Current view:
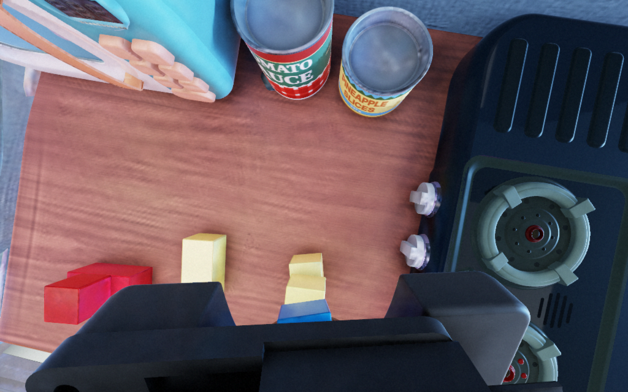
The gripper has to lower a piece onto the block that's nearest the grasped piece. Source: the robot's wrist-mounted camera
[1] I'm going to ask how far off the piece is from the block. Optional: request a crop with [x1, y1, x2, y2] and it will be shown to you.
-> [250, 250, 360, 360]
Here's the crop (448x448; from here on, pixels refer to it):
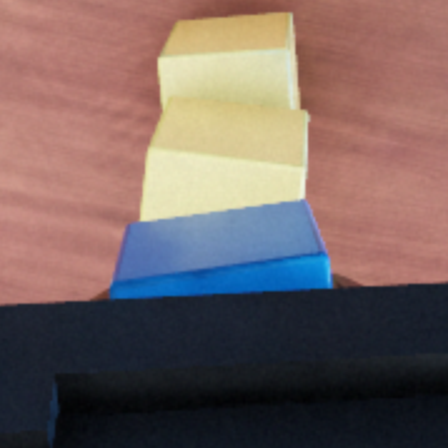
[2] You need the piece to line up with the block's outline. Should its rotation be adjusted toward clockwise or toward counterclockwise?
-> It should be adjusted toward clockwise.
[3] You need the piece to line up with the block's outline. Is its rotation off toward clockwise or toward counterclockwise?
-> It's off toward counterclockwise.
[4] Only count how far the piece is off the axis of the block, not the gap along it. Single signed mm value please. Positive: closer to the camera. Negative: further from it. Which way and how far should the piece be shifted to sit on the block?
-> -3.7
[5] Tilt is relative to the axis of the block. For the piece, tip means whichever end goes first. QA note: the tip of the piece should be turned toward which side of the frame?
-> Right
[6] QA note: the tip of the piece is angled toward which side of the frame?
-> Left
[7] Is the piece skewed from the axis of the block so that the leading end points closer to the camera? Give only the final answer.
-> No
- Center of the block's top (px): [218, 232]
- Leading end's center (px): [227, 304]
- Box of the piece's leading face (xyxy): [124, 196, 331, 416]
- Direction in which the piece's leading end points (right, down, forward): [-0.06, 0.17, 0.98]
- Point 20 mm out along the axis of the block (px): [208, 290]
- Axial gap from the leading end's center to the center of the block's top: 29.2 mm
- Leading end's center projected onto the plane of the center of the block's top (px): [239, 216]
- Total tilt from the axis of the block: 13.0°
